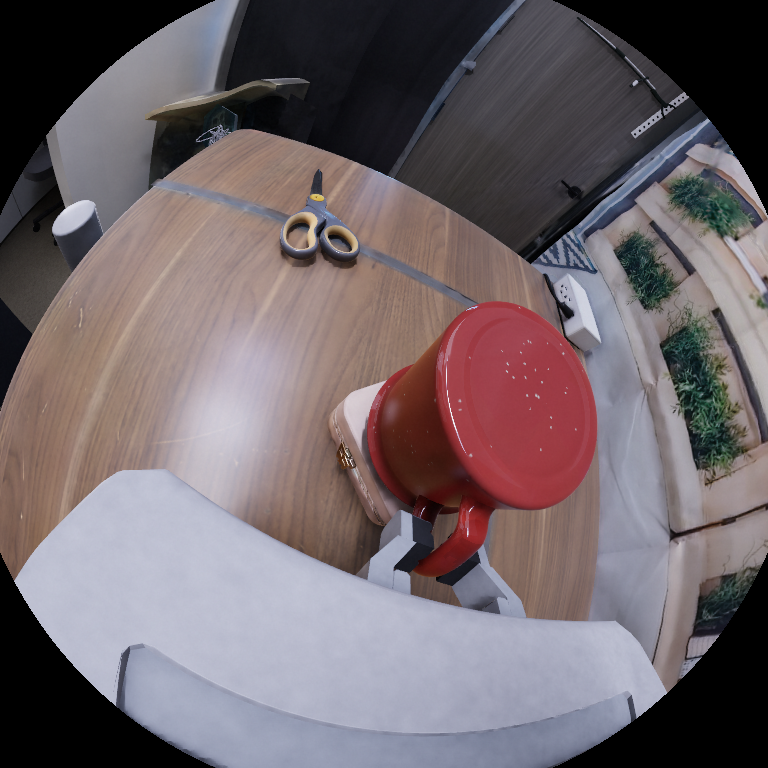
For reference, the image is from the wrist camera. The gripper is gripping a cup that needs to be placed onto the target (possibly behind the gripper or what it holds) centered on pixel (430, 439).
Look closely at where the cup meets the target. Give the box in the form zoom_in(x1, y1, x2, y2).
zoom_in(320, 280, 670, 630)
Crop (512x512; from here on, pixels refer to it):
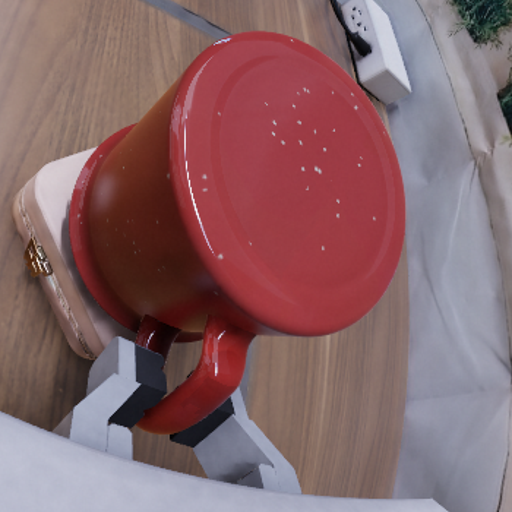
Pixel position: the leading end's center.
[180, 227]
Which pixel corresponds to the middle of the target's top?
[161, 232]
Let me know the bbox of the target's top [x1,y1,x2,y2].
[41, 125, 253, 363]
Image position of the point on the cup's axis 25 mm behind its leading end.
[211, 214]
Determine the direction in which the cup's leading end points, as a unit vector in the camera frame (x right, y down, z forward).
[-0.26, 0.33, 0.91]
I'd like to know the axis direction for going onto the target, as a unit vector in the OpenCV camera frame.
[-0.42, 0.34, 0.84]
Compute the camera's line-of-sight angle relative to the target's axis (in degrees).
35
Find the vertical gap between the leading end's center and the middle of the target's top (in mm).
26.8
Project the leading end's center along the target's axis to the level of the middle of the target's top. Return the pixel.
[146, 238]
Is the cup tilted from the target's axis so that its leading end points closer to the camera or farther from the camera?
farther
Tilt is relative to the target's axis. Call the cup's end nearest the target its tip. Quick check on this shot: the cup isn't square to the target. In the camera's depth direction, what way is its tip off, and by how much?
Away from the camera, 10°
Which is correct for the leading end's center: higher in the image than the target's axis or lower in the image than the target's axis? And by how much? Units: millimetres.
0.5 mm lower
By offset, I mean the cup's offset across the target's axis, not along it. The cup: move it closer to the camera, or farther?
Farther
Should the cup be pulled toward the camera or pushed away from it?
pushed
